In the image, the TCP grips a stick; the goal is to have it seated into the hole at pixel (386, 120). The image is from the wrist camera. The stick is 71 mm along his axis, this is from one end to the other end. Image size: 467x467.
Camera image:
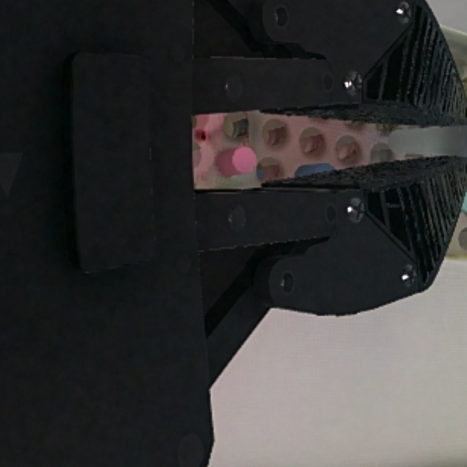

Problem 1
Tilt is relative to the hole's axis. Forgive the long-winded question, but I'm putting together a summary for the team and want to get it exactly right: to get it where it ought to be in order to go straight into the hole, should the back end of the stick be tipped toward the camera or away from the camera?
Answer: Away
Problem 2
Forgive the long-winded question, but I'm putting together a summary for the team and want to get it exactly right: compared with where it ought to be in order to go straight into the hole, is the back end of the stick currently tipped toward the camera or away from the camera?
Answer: Toward
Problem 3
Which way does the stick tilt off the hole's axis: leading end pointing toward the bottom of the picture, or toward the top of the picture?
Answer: up
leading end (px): x=397, y=141
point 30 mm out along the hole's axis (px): x=428, y=111
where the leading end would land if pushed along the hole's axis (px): x=388, y=142
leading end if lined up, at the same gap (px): x=395, y=118
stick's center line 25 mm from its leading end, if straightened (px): x=434, y=136
